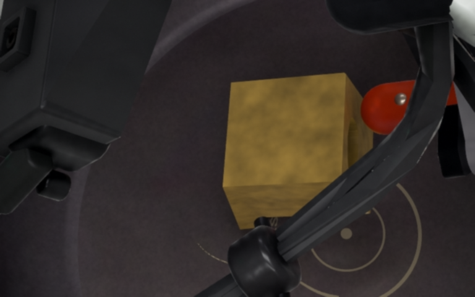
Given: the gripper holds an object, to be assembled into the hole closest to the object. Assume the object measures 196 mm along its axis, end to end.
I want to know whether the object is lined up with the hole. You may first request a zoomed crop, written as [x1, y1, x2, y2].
[270, 30, 460, 220]
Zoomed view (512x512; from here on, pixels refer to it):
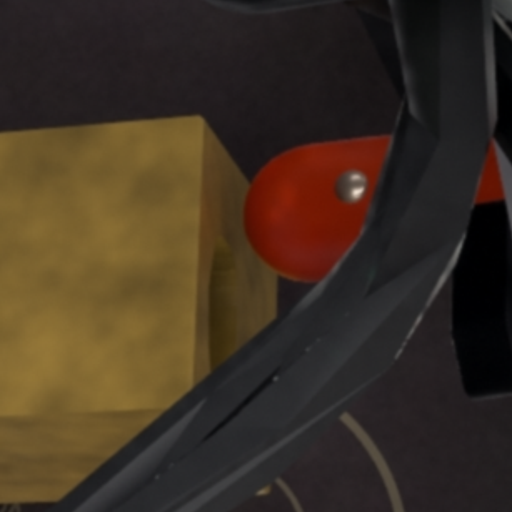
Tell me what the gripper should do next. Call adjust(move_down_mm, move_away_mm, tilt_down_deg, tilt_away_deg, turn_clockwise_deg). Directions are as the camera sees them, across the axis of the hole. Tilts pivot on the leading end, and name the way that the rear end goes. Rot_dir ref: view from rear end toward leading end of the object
adjust(13.2, -5.7, 3, 4, 0)
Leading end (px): [246, 221]
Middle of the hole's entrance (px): [222, 317]
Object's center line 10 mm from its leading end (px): [314, 212]
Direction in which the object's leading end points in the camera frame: [-0.89, 0.10, 0.44]
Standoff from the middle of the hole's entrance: 3 mm
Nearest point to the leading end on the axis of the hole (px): [241, 316]
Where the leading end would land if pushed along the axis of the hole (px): [227, 222]
